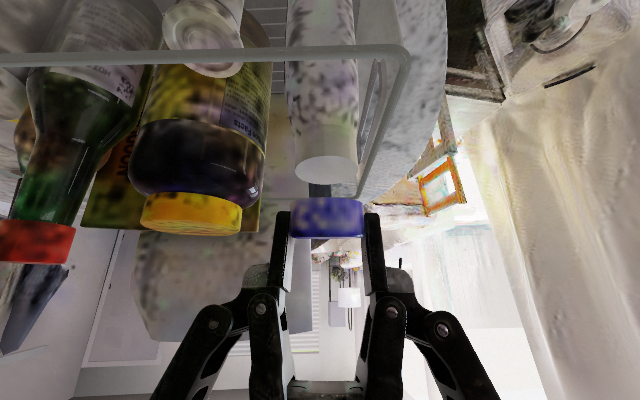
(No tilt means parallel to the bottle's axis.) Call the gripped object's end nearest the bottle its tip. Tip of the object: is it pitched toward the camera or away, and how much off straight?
Toward, 8.0°
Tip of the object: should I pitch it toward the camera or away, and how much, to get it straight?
Away, 8.0°
